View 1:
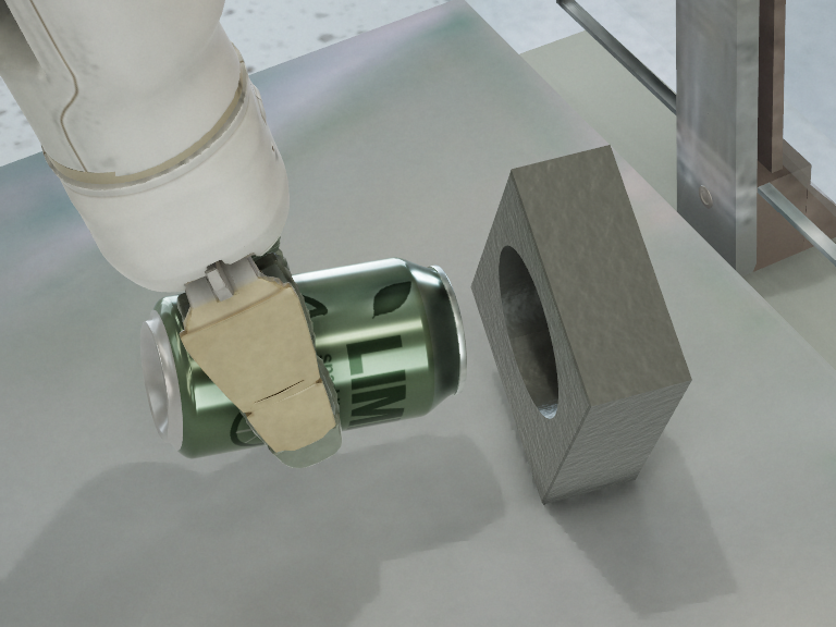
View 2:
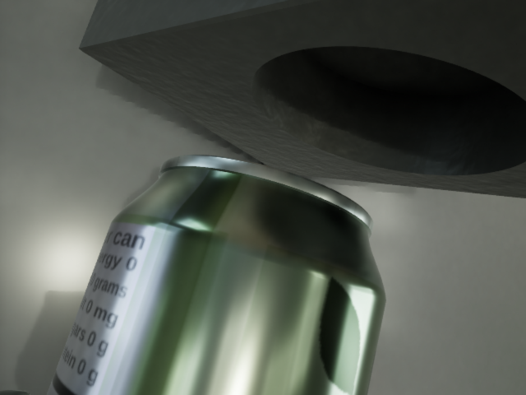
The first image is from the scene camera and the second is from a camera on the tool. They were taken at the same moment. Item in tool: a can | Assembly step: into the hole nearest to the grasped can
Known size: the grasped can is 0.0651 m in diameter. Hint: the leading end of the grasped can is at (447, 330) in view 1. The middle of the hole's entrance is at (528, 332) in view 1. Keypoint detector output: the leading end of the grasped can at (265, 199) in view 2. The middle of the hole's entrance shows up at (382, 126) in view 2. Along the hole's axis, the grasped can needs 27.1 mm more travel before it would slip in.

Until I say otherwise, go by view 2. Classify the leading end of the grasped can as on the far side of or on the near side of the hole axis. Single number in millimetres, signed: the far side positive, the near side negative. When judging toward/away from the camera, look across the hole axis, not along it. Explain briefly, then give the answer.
View 2: leading end at (265, 199), hole at (382, 126)
View 1: leading end at (447, 330), hole at (528, 332)
Let g be the gap along the axis, d the offset away from view 2's camera, and s the offset to the right in view 2
s ≈ -23.2 mm
In view 2 it looks 23.4 mm out along the axis: 0.93 g + 0.38 d + 0.04 s = 23.4
In view 1 it looks -9.0 mm across the axis (down is positive): 0.95 d + 0.3 s = -9.0
Solving: g = 27.0 mm, d = -2.1 mm
Final answer: -2.1
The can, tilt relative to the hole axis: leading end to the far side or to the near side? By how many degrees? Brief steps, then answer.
If it were straight, the can would be seen about 81° from end-on
It's seen about 76° from end-on
Its rear end leans 81 - 76 = 5° to the near side, so its leading end points to the far side
Final answer: Far side, 5°
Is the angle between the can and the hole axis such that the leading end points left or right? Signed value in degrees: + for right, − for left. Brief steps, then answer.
Leading end at (265, 199)
30 mm back along its center line: (231, 320)
If it were straight, that would be at (229, 319)
The difference has a component of 3.2 px right
At about 4.24 px/mm, that's 3.2 / 4.24 = 0.8 mm
Its rear end leans asin(0.8 / 30) = 2° that way, so its leading end points left
Final answer: -2
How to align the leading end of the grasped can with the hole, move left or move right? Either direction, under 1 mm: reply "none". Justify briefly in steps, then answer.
Leading end at (265, 199), hole at (382, 126)
Gap along the axis ≈ 27.1 mm
Pushed straight in, it lands at (296, 100)
Its miss has a component of 90.3 px left
Scale that way ≈ 3.9 px/mm
Offset = 90.3 / 3.9 = 23.2 mm
Final answer: Right
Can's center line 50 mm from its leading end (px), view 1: (327, 351)
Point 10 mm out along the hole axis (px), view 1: (504, 338)
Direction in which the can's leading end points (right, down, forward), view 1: [0.96, -0.17, 0.24]
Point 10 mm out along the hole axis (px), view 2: (373, 162)
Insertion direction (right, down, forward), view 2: [0.29, -0.94, 0.16]
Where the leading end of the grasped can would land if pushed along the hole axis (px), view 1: (510, 313)
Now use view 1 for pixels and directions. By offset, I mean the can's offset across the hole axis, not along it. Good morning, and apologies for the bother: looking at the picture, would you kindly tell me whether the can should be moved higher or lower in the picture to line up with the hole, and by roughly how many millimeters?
Lower, by 8.9 mm
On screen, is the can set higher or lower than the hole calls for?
higher
